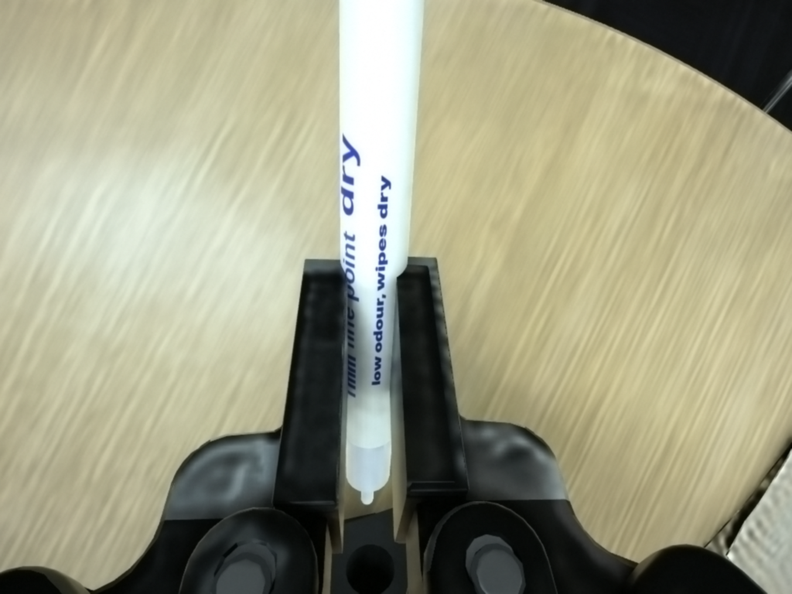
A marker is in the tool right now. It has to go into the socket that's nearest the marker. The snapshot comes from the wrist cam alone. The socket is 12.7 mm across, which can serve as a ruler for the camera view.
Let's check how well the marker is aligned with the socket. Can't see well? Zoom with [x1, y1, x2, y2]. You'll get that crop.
[270, 354, 510, 594]
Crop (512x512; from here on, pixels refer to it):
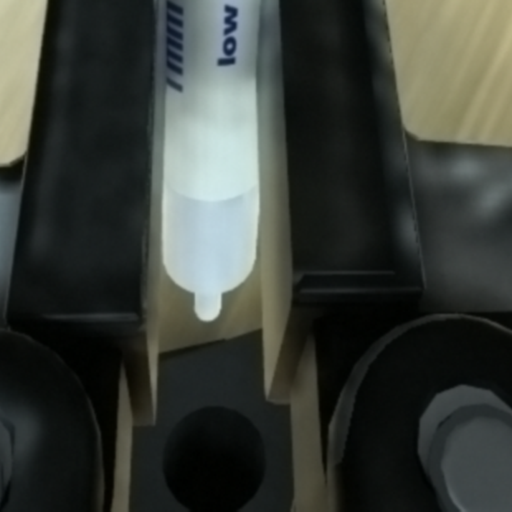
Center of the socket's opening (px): (214, 458)
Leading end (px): (207, 314)
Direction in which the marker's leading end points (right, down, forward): [-0.05, 0.85, 0.52]
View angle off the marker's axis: 34°
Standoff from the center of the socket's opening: 25.5 mm
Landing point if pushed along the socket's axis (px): (201, 436)

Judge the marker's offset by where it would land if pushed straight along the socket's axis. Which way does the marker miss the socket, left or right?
left

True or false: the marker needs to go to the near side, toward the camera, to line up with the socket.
True

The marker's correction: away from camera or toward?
Toward the camera.

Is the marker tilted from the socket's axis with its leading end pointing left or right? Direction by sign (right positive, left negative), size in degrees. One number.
1

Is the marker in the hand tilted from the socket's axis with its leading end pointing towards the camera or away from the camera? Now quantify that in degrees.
Towards, 1°
